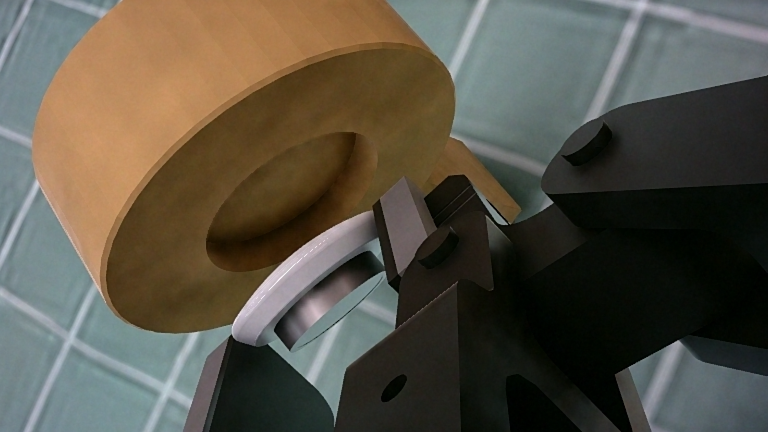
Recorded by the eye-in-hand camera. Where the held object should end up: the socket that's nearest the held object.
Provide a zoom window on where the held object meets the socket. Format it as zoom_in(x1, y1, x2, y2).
zoom_in(10, 0, 410, 400)
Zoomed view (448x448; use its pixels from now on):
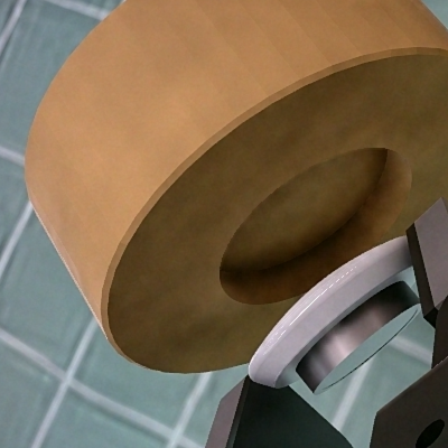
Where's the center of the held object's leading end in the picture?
(320, 289)
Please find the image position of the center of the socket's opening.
(319, 230)
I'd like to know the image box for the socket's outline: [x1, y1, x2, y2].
[220, 147, 411, 304]
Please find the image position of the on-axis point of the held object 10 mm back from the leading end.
(366, 344)
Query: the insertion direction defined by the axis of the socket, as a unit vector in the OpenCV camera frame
[-0.56, -0.72, 0.41]
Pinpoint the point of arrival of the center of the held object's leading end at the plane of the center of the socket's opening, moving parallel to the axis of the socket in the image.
(290, 247)
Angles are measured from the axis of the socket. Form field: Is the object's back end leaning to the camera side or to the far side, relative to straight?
The back end leans 14° to the far side.
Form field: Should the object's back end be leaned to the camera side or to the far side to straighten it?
The back end should be leaned 14° to the camera side.
